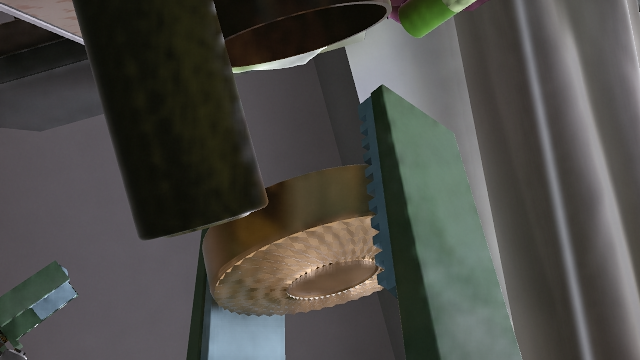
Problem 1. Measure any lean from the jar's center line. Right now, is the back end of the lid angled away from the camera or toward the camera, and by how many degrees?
Toward the camera, 28 degrees
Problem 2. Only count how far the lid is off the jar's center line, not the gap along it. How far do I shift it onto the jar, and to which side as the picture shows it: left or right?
6.5 mm to the right
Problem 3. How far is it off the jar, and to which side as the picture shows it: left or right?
6.5 mm to the left
